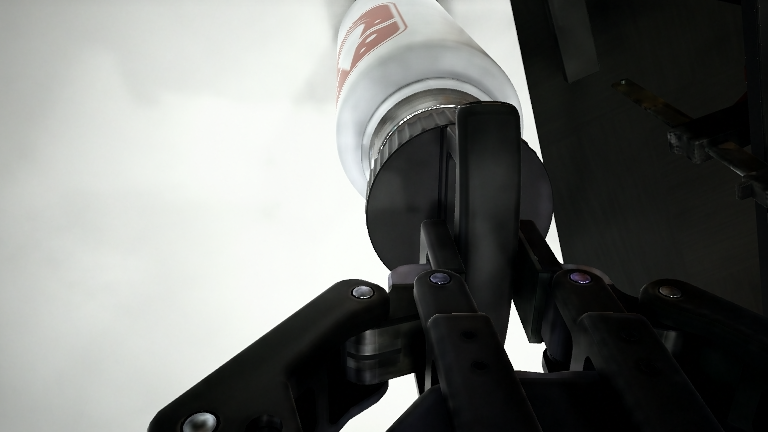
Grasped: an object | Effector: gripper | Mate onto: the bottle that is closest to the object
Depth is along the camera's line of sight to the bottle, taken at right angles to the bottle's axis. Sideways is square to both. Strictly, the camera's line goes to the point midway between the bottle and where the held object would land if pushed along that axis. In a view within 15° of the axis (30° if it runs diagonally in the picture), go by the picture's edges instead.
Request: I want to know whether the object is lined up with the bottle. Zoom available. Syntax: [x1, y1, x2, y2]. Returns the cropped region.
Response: [290, 10, 670, 390]
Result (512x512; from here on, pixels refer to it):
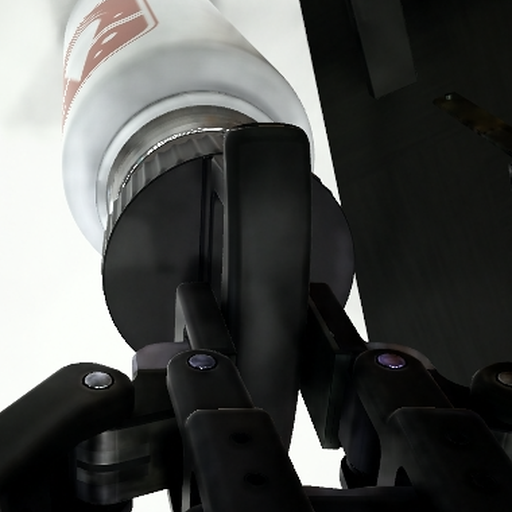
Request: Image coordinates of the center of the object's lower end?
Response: (217, 246)
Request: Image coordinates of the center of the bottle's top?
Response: (204, 214)
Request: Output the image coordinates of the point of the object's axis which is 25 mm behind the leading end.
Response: (230, 281)
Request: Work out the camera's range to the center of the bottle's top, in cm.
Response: 23.1 cm
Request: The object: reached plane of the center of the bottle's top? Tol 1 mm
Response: No
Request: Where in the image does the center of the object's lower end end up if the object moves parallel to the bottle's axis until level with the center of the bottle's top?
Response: (208, 224)
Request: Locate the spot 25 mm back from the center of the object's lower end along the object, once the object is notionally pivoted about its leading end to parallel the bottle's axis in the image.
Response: (233, 290)
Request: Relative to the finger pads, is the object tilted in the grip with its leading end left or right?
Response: Left
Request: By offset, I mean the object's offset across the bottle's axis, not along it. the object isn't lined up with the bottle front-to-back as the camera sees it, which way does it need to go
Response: forward, toward the camera
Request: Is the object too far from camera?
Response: Yes
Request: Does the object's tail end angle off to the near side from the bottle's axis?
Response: Yes
